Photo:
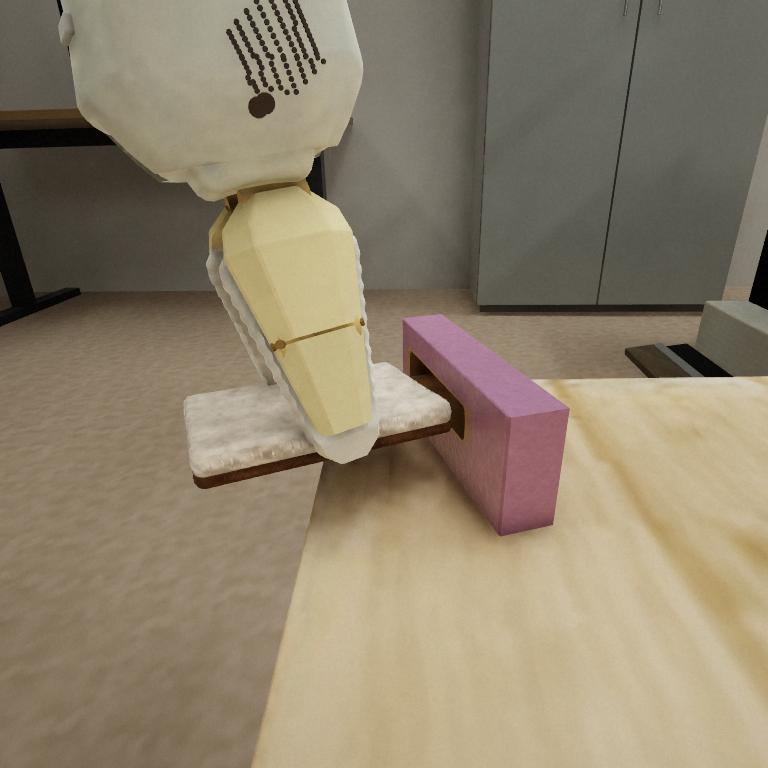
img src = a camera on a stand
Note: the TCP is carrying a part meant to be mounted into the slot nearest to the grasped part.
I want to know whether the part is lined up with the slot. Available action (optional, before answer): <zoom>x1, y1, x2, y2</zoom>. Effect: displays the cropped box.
<zoom>50, 190, 500, 640</zoom>
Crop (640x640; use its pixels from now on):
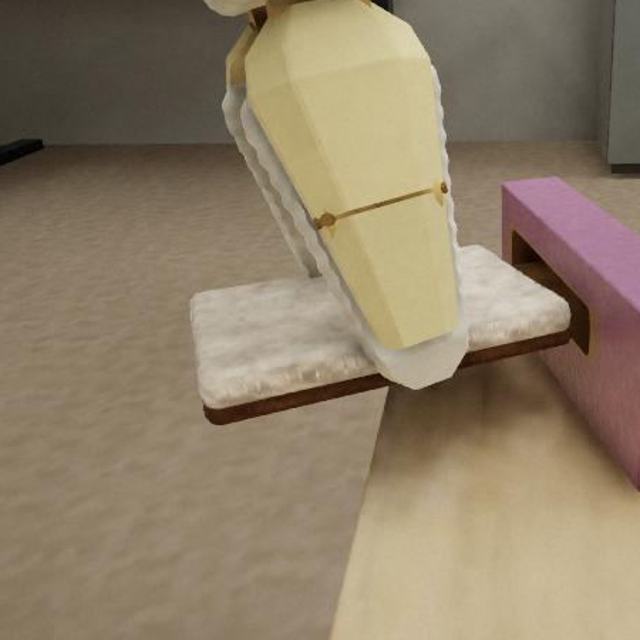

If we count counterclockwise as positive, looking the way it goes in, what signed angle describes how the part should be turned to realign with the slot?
-6°

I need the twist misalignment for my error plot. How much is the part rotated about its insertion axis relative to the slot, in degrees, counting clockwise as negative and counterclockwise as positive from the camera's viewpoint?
6°

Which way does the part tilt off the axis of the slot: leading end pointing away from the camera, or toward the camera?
away

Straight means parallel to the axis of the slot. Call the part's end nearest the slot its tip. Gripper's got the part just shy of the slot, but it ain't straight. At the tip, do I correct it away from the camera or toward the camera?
Toward
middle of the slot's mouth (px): (545, 284)
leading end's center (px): (523, 287)
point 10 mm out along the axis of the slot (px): (518, 288)
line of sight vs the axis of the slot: 71°
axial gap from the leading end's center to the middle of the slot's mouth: 7.9 mm
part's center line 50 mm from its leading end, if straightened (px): (377, 308)
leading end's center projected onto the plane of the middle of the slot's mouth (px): (545, 284)
